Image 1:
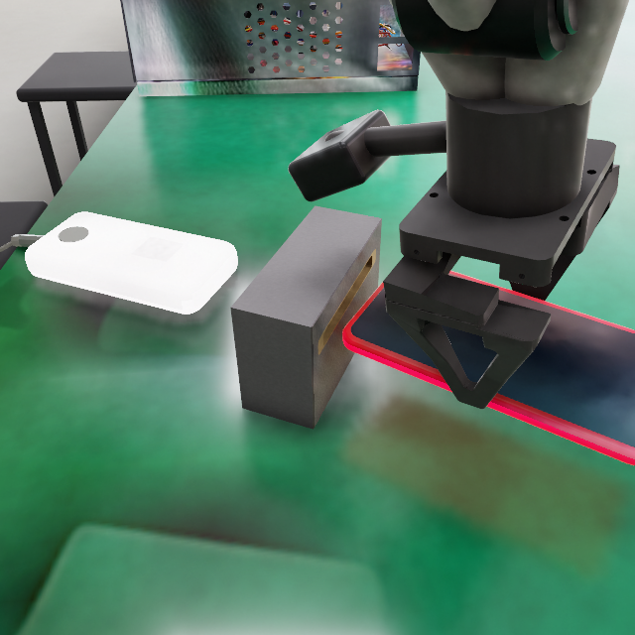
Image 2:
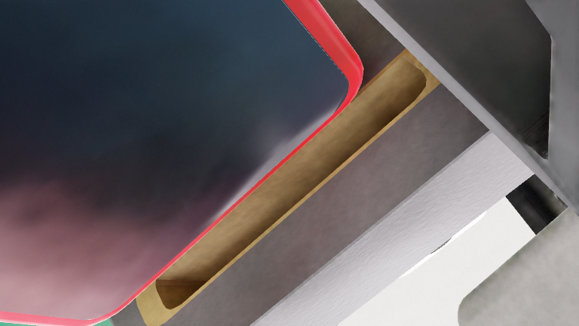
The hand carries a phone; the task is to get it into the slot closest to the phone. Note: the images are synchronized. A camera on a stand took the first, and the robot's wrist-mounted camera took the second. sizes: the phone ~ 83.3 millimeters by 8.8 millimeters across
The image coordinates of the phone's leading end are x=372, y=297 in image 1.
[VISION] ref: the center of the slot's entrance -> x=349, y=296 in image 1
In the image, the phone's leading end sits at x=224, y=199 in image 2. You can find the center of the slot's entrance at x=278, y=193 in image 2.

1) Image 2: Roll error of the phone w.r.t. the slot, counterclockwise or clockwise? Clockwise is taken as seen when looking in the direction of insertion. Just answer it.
Counterclockwise
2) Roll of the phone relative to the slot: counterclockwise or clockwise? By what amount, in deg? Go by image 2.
Counterclockwise, 6°
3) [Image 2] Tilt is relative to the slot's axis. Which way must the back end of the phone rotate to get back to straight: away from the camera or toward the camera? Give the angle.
Away from the camera, 7°
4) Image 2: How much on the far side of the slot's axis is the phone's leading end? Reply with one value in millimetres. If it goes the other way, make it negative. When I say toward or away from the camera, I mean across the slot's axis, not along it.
5.8
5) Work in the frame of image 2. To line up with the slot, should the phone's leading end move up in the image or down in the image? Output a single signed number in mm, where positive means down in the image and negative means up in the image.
-3.6
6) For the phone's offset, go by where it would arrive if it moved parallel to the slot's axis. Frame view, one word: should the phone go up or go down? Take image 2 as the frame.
up
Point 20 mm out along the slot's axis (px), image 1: x=382, y=304
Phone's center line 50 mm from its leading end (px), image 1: x=450, y=326
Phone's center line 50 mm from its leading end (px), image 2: x=70, y=125
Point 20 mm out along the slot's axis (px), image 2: x=225, y=181
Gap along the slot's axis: 11.7 mm
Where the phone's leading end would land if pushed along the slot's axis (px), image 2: x=255, y=204
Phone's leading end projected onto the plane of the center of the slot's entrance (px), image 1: x=353, y=293
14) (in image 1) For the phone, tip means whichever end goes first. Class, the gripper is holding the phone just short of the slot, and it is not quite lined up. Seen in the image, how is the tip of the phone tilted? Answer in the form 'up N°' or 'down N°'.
up 7°
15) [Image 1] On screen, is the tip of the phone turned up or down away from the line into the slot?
up
